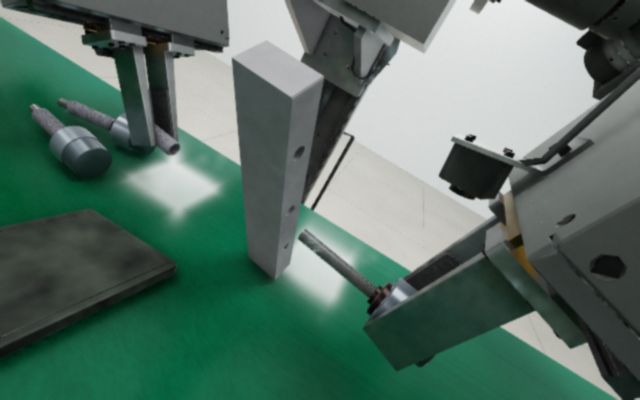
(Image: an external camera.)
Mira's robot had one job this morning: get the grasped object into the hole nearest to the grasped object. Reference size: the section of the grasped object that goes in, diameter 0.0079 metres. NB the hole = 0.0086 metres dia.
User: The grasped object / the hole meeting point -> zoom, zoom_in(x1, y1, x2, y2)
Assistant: zoom_in(240, 160, 350, 270)
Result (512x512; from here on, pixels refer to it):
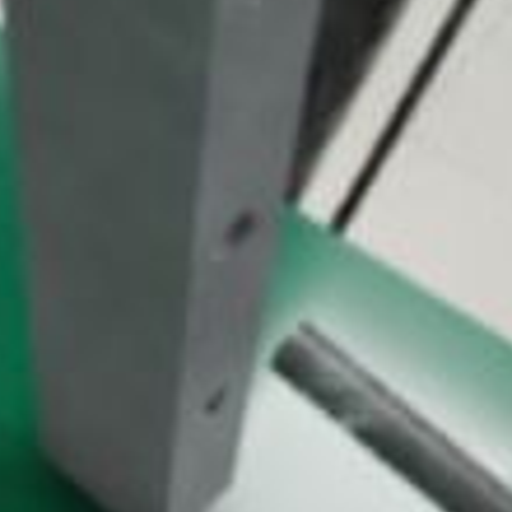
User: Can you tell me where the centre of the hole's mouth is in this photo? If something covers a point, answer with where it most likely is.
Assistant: [236, 234]
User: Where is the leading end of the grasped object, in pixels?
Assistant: [289, 345]
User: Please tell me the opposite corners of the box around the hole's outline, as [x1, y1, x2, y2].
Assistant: [214, 207, 258, 260]
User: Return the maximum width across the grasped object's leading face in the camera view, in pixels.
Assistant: 63 px
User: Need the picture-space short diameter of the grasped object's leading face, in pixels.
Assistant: 15 px
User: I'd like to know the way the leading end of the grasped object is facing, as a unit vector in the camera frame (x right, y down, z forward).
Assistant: [-0.76, -0.59, 0.27]
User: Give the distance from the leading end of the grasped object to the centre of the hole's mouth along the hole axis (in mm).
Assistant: 15.0 mm
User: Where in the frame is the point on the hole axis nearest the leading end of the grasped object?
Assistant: [324, 303]
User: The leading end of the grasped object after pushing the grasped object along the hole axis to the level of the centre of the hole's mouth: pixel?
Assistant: [202, 275]
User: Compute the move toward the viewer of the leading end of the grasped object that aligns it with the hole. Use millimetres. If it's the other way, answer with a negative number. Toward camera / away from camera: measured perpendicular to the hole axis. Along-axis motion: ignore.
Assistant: -0.7
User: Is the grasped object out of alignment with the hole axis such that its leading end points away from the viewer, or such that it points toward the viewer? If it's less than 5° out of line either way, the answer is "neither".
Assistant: neither
